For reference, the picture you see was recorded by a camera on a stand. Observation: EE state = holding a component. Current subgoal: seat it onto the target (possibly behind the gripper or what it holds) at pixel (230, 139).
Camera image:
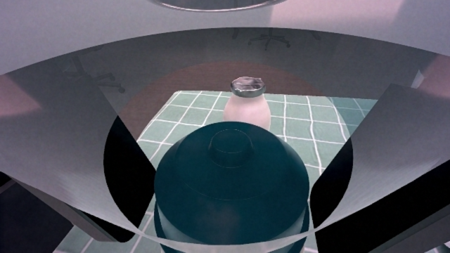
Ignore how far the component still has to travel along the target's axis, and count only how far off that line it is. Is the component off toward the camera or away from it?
toward

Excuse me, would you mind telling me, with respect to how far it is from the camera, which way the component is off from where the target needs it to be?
Too near the camera

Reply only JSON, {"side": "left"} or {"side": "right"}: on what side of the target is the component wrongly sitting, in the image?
{"side": "left"}

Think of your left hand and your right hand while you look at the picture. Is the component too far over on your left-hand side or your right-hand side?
It's too far over on the left-hand side.

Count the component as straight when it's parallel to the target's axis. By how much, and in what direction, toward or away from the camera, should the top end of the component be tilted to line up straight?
12° away from the camera
